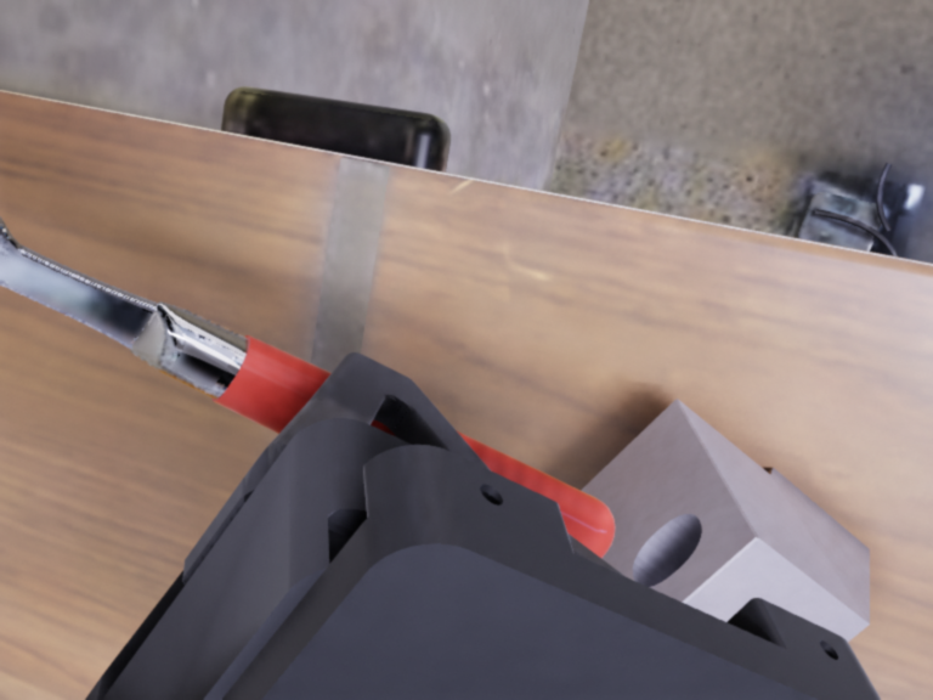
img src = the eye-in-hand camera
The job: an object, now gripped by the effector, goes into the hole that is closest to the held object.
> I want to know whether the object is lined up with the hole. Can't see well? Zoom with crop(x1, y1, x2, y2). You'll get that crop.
crop(460, 420, 740, 700)
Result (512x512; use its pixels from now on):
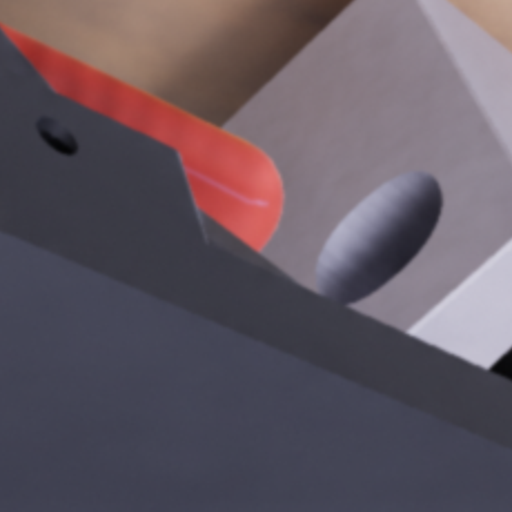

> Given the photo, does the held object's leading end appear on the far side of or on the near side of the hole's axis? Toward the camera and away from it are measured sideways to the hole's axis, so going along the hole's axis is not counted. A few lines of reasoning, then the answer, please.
Leading end at (255, 230), hole at (377, 238)
Gap along the axis ≈ 17.4 mm
Pushed straight in, it lands at (359, 304)
Its miss has a component of 22.7 px to the near side
Scale that way ≈ 5.23 px/mm
Offset = 22.7 / 5.23 = 4.3 mm
Answer: Near side

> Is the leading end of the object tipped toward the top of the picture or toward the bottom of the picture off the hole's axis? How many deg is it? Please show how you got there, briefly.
Leading end at (255, 230)
10 mm back along its center line: (189, 198)
If it were straight, that would be at (193, 186)
The difference has a component of 12.2 px toward the bottom of the picture
At about 8.95 px/mm, that's 12.2 / 8.95 = 1.4 mm
Its back end leans asin(1.4 / 10) = 8° that way, so its leading end points toward the top of the picture
Answer: Up, 8 degrees

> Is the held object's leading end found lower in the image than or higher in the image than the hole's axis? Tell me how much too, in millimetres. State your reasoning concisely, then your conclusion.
Leading end at (255, 230), hole at (377, 238)
Gap along the axis ≈ 17.4 mm
Pushed straight in, it lands at (359, 304)
Its miss has a component of 64.3 px toward the bottom of the picture
Scale that way ≈ 8.44 px/mm
Offset = 64.3 / 8.44 = 7.6 mm
Answer: Lower, 7.6 mm

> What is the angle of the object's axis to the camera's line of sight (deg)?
54 degrees

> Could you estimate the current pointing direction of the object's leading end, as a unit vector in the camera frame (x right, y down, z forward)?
[0.79, 0.44, 0.42]

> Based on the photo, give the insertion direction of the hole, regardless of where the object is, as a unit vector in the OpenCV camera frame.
[0.74, 0.56, 0.36]

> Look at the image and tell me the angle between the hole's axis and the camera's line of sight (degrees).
54 degrees

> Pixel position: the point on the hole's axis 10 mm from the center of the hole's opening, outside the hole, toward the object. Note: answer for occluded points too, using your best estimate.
(320, 196)
